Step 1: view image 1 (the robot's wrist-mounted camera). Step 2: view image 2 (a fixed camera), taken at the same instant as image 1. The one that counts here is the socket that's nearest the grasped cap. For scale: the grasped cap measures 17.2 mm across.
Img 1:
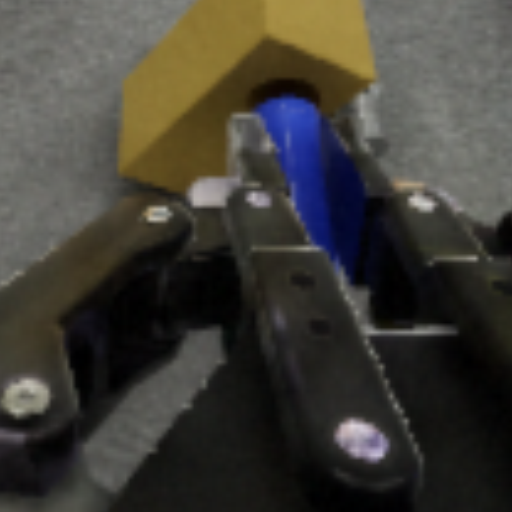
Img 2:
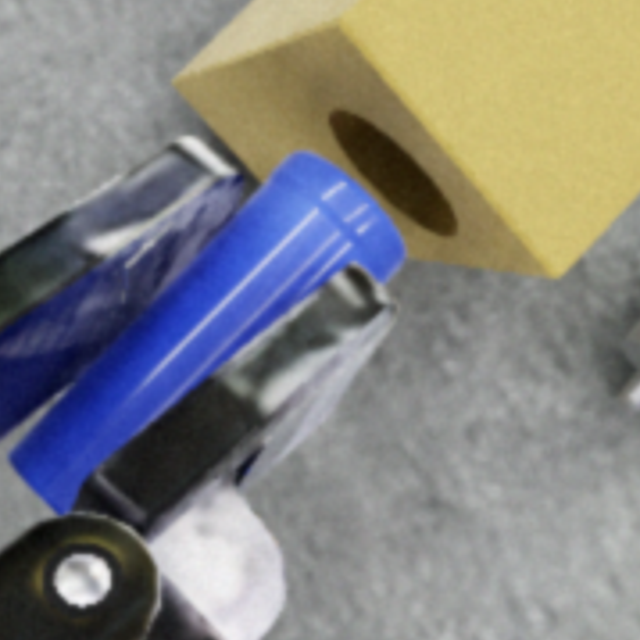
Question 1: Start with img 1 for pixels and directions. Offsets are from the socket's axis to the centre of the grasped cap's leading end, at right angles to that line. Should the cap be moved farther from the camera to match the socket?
Yes

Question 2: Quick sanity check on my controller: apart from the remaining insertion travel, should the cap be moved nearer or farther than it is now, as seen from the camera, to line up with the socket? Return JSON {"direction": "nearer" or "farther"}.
{"direction": "farther"}
